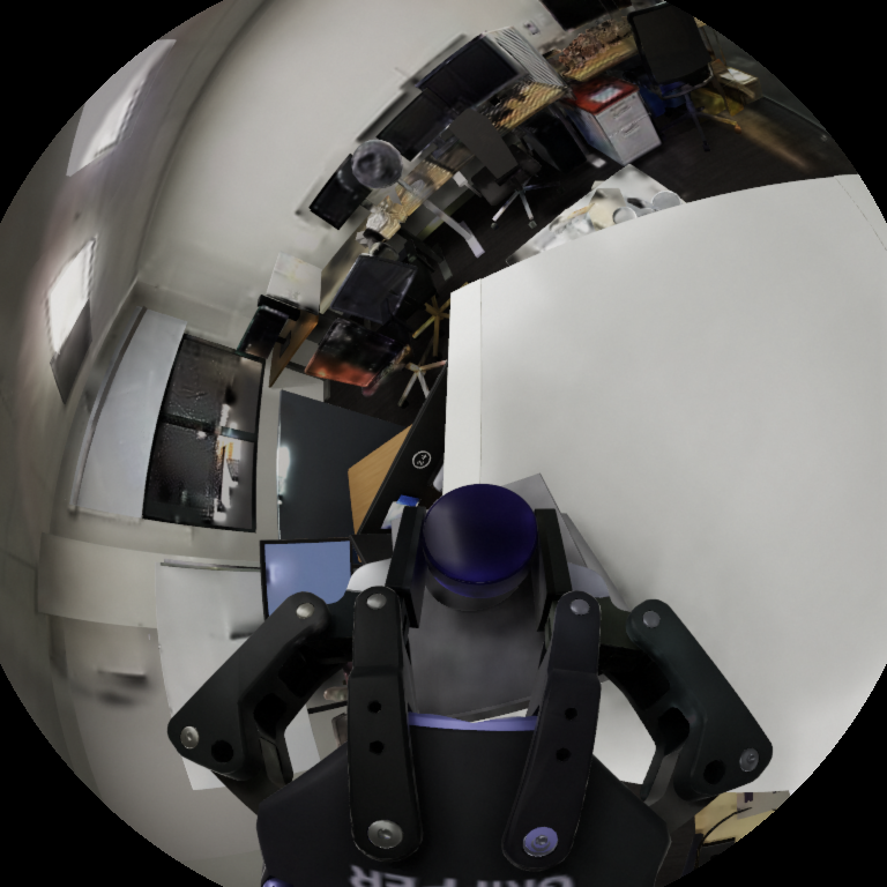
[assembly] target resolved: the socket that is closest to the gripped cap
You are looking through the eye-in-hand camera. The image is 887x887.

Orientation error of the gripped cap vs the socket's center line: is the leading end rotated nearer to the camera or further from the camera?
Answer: Further

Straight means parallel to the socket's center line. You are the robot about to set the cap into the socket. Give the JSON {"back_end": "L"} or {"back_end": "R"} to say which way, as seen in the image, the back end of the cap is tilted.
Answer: {"back_end": "R"}

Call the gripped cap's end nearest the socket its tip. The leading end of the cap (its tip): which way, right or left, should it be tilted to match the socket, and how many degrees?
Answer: Right, 9°

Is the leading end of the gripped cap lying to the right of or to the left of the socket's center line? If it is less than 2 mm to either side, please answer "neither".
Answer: Right

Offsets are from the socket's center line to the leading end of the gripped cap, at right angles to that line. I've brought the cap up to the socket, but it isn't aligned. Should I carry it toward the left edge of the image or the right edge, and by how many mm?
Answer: The left edge, 4.1 mm

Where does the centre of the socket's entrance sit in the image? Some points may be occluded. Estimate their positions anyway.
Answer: (473, 561)

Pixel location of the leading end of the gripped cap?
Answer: (479, 548)

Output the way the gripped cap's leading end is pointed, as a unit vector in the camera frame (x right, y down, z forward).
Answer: [0.08, 0.69, 0.72]

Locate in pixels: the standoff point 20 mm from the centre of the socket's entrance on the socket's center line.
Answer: (462, 535)

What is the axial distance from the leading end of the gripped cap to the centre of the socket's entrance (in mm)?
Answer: 8.9 mm

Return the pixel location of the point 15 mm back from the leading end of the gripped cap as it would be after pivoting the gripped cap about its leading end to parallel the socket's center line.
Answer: (471, 526)

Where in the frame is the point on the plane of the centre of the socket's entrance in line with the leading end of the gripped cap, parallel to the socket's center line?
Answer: (484, 559)

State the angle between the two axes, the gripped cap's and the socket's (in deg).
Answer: 13°
